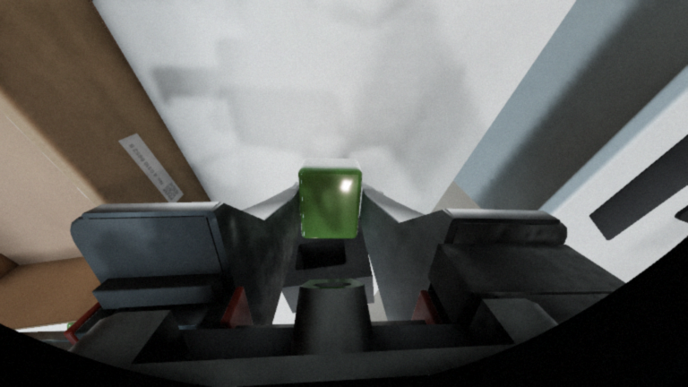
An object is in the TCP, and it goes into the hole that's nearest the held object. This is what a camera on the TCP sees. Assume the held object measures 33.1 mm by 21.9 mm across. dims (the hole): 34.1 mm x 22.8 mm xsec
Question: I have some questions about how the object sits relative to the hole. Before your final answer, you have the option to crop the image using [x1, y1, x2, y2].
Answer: [260, 90, 460, 290]
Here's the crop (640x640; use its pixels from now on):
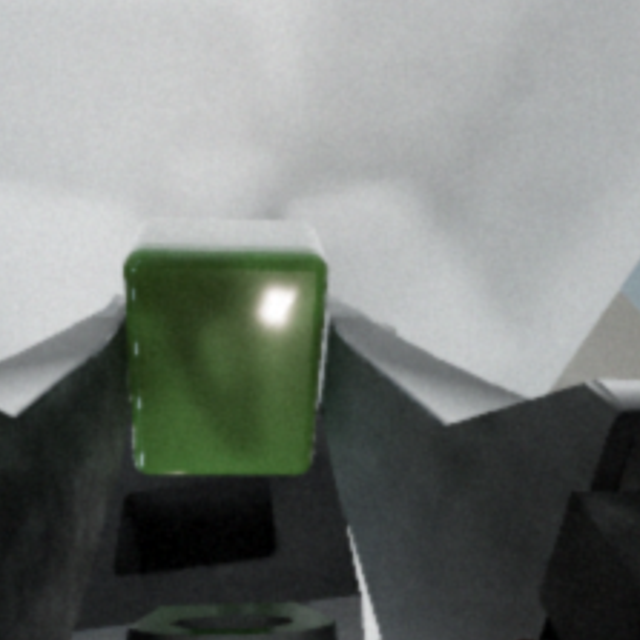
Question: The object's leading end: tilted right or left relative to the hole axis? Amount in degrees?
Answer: left, 11 degrees
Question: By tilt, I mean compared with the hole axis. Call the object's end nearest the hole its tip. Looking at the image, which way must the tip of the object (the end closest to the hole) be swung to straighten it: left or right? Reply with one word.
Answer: right
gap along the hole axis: 21.6 mm
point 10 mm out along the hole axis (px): (187, 491)
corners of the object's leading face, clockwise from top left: (149, 415), (299, 417), (309, 480), (136, 479)
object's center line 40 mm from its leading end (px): (227, 256)
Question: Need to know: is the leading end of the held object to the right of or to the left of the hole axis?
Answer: right
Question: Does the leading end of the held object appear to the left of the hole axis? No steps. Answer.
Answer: no
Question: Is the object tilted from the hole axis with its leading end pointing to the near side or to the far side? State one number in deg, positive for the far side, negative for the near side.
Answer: -6
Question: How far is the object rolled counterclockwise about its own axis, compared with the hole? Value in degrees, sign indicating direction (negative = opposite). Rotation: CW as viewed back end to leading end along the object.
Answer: -1
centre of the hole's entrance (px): (195, 522)
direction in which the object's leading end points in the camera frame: [-0.04, 0.90, 0.43]
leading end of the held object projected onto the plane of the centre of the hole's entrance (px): (239, 517)
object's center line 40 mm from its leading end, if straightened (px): (187, 272)
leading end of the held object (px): (224, 445)
